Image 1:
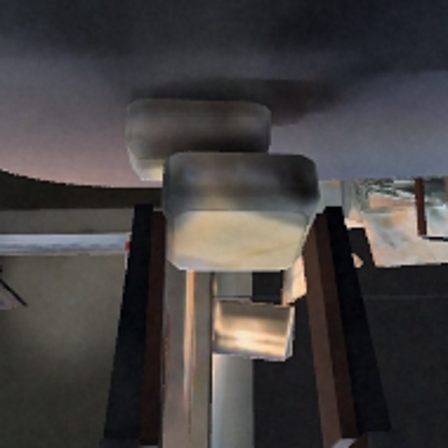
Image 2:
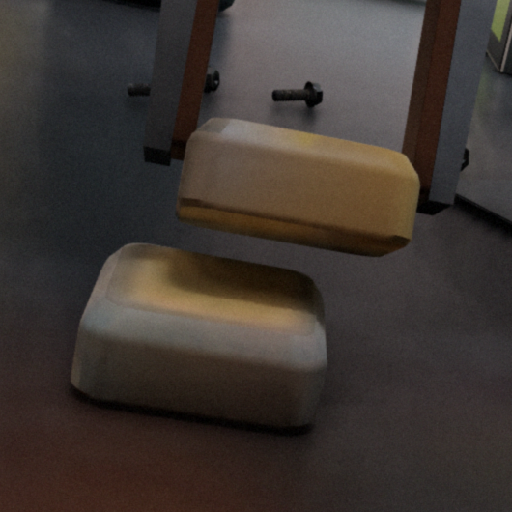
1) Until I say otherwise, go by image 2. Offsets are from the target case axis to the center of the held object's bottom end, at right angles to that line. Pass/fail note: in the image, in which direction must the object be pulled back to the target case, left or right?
Left
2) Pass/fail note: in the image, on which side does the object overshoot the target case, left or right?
Right
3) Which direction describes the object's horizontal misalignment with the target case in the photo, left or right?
Right
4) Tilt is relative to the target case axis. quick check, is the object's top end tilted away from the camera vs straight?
yes
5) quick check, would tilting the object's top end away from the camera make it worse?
yes
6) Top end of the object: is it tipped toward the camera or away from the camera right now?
away
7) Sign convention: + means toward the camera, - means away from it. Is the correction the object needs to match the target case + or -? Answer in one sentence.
The correction is +.
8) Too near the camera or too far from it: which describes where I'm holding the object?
Too far from it.
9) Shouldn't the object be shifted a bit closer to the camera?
Yes
